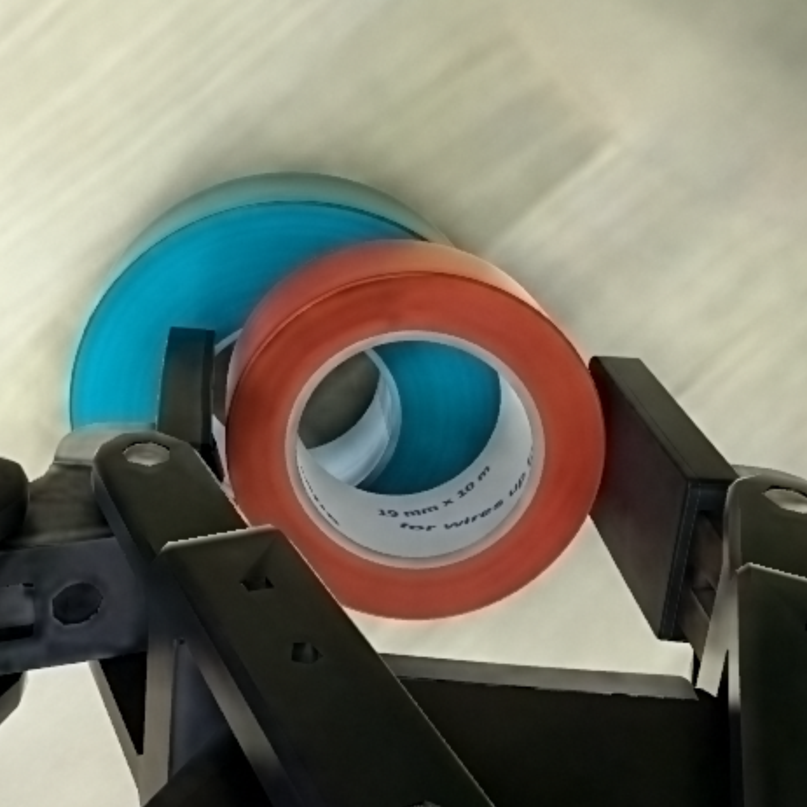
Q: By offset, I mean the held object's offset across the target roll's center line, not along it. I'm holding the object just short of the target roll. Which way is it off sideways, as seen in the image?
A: Right.

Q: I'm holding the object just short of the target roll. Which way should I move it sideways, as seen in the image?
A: Left.

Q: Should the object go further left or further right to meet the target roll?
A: left

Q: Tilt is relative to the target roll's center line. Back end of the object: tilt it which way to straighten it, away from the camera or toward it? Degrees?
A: Away from the camera, 3°

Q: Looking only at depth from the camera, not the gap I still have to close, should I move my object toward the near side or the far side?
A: Toward the far side.

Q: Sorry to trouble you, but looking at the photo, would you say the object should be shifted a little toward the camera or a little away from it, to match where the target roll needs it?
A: away

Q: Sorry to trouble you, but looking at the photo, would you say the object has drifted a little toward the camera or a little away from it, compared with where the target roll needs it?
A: toward
